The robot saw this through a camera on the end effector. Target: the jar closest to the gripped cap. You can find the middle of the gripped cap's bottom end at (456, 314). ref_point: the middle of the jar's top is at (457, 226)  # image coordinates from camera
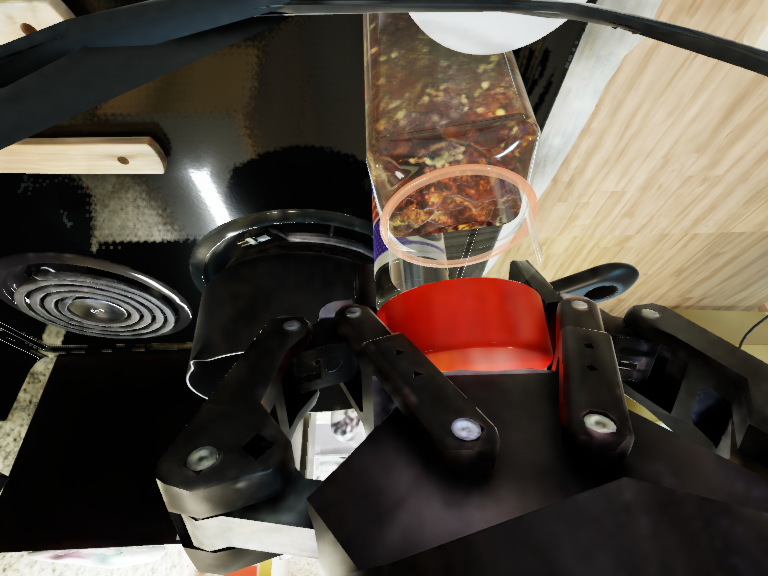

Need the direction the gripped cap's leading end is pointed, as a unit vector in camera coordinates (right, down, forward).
[-0.04, -0.89, 0.44]
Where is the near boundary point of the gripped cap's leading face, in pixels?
(449, 278)
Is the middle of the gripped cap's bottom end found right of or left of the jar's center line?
left
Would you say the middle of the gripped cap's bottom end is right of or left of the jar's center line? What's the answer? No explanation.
left
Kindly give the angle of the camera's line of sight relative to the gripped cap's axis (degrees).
68
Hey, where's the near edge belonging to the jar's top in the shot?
(450, 170)
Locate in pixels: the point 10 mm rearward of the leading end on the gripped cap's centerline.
(460, 342)
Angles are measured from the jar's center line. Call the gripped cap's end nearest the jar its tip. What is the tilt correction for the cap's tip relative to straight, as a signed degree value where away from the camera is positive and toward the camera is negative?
+3°
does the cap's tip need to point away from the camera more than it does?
yes
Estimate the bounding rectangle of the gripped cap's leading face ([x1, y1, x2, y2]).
[375, 276, 541, 341]
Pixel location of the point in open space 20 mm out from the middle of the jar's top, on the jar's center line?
(465, 274)
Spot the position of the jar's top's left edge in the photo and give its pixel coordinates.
(381, 239)
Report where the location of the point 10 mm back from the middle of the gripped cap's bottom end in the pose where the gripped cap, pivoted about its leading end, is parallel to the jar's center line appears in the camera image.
(460, 341)
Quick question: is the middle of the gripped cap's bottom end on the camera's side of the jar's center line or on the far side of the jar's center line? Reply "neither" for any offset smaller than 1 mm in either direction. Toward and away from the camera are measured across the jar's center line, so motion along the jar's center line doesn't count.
far side
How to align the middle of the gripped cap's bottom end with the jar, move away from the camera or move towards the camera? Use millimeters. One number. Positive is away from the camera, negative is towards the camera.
-10.1
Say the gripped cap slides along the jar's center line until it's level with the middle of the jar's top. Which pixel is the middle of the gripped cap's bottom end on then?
(446, 245)
